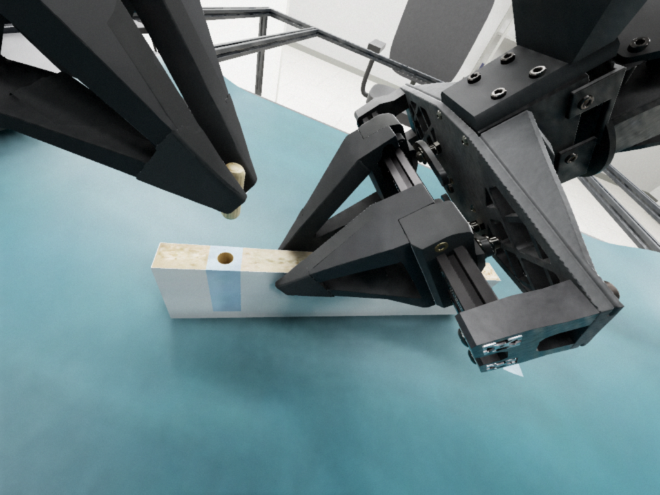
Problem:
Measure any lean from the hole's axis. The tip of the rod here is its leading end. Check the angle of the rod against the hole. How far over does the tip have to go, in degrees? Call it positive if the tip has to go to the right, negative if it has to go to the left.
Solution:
+3°
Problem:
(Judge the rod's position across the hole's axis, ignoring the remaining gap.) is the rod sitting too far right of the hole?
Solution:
yes
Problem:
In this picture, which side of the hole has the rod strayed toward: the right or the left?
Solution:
It has strayed toward the right.
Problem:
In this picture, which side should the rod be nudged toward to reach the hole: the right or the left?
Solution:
It should be nudged toward the left.
